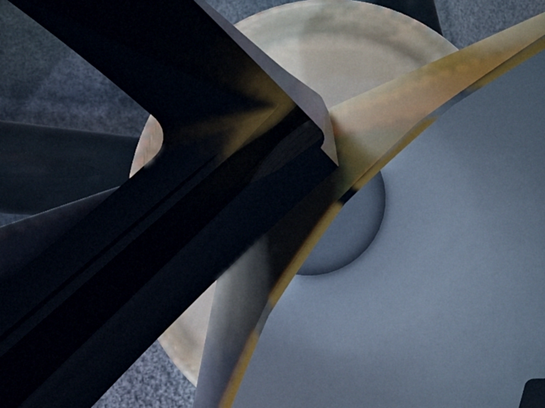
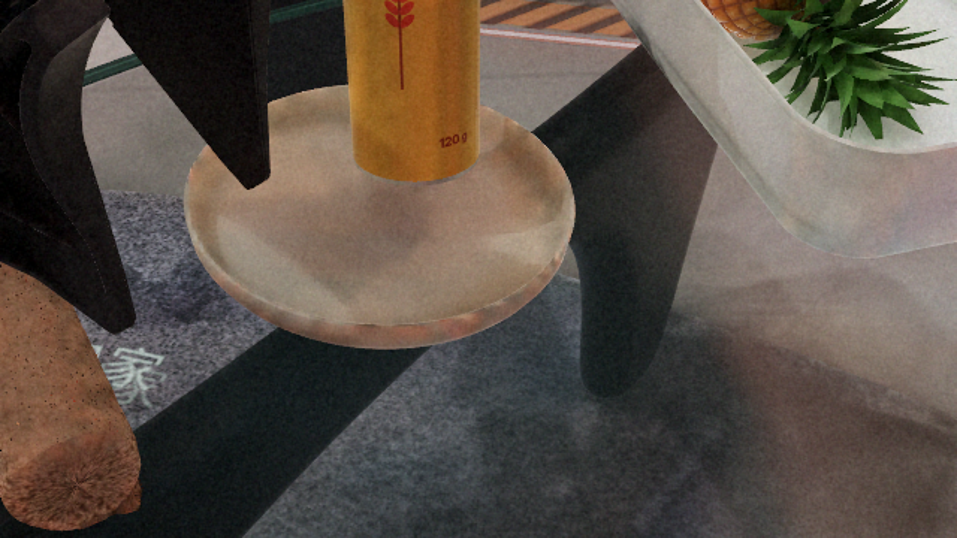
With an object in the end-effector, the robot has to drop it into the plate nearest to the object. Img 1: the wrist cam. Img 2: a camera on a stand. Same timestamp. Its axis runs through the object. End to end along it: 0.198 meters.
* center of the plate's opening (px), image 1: (345, 218)
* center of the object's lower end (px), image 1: (310, 201)
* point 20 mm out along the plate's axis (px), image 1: (361, 220)
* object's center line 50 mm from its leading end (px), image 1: (333, 219)
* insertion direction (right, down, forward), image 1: [-0.18, 0.00, 0.98]
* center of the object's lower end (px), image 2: (416, 155)
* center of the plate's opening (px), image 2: (380, 190)
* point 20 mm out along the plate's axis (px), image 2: (380, 160)
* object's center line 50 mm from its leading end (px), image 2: (413, 65)
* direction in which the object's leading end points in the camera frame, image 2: [0.00, 0.83, 0.55]
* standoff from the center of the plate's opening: 14.2 mm
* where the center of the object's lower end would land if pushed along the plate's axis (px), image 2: (416, 177)
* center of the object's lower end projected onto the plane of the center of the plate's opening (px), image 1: (302, 201)

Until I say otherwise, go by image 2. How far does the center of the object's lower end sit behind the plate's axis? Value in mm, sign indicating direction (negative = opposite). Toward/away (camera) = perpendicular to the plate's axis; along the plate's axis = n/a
11.7

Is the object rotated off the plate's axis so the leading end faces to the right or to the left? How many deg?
right, 2°

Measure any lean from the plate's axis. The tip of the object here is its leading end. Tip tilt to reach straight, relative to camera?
10° away from the camera.

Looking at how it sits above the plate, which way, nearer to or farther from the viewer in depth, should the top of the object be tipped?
Toward the viewer
